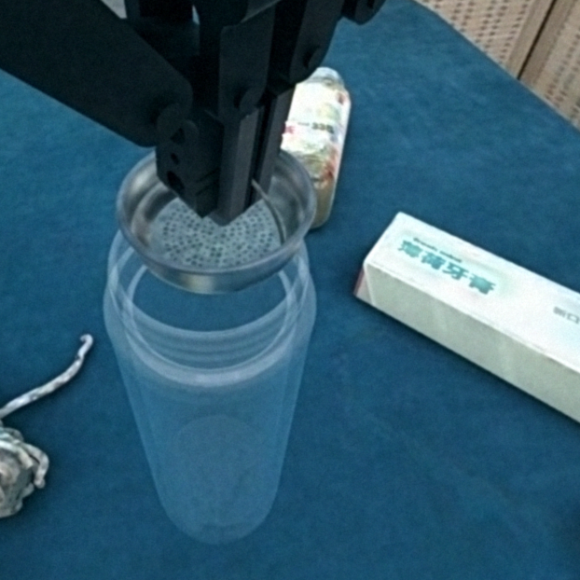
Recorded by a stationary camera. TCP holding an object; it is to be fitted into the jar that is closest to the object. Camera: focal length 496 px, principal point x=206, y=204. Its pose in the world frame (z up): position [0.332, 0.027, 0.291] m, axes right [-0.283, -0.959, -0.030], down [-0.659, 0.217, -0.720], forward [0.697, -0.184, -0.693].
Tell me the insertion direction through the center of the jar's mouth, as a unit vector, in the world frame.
[0.00, 0.00, -1.00]
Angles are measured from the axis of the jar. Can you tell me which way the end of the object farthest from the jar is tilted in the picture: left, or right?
Left
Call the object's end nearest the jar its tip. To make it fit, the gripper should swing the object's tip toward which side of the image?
Left
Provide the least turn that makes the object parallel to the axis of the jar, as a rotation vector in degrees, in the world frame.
[2, 0, 0]
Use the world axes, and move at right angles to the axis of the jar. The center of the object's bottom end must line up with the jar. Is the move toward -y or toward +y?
+y
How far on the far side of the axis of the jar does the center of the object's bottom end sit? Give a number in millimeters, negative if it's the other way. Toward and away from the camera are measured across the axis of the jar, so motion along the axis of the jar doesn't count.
0
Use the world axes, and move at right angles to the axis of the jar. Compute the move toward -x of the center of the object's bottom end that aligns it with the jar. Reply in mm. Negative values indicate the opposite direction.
-1
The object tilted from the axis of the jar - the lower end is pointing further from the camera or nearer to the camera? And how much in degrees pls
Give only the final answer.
further, 1°
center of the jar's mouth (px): x=207, y=250
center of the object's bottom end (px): x=217, y=232
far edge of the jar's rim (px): x=206, y=188
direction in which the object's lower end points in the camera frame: [0.07, 0.71, 0.70]
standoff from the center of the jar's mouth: 8 mm
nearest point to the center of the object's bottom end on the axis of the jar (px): x=206, y=231
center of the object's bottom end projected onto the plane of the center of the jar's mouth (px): x=218, y=251
